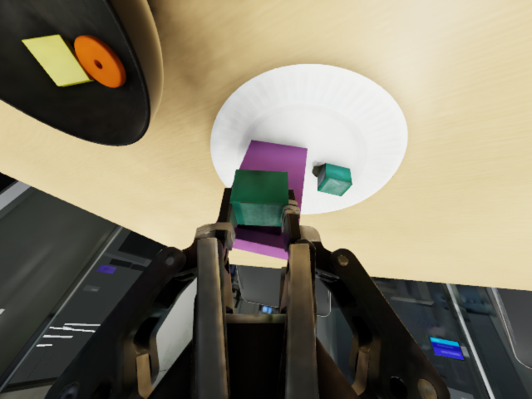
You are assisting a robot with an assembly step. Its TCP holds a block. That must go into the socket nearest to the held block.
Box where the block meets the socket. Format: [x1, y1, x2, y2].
[210, 160, 310, 260]
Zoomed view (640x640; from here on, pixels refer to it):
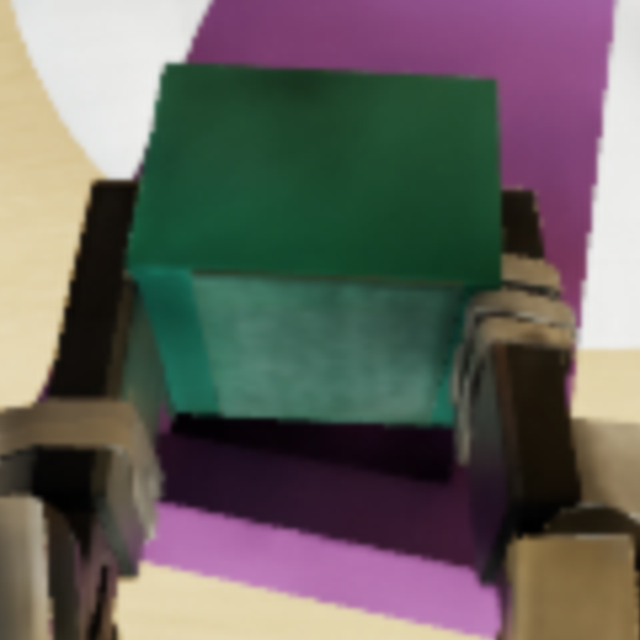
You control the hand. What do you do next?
Swing the block's tail end 4 degrees to the far side, pivoting on its leading end. Twist it 10 degrees clockwise, as seen from its tail end. Shift the block 2 mm to the near side. Then push it straight in.
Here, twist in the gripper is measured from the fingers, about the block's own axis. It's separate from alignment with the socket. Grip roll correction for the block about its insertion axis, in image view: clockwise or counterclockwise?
counterclockwise
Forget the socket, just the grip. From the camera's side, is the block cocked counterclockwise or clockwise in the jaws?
clockwise
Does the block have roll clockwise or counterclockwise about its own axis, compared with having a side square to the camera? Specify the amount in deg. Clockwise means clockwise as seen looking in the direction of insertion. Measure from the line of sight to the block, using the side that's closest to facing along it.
3 degrees clockwise
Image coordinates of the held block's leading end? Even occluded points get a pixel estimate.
(320,331)
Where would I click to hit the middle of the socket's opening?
(320,354)
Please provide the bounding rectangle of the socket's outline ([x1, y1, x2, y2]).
[137, 235, 486, 492]
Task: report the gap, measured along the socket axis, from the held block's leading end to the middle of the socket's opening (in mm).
3
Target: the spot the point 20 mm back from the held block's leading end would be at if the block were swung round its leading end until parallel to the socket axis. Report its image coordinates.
(318,248)
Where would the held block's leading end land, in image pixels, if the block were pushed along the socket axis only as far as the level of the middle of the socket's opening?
(320,343)
